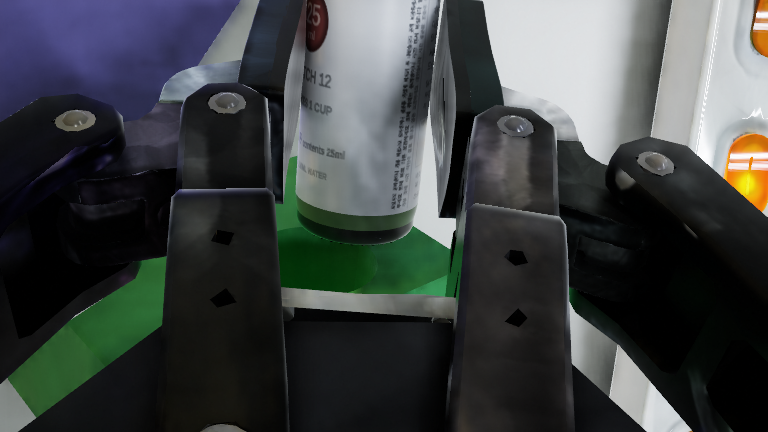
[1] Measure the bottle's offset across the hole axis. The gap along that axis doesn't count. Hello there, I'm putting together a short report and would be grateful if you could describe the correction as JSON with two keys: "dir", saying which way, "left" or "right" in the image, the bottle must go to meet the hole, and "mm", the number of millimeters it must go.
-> {"dir": "left", "mm": 7.2}
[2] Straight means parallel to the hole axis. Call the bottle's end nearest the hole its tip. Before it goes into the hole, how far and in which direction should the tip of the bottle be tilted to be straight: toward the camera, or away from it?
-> 9° away from the camera
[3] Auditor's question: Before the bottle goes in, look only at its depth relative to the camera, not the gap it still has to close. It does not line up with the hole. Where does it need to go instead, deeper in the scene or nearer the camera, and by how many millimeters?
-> Nearer the camera, 1.1 mm
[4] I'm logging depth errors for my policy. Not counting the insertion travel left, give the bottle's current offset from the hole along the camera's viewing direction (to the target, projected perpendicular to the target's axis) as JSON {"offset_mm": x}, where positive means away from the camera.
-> {"offset_mm": 1.1}
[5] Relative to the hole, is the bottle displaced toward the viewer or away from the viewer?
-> Away from the viewer
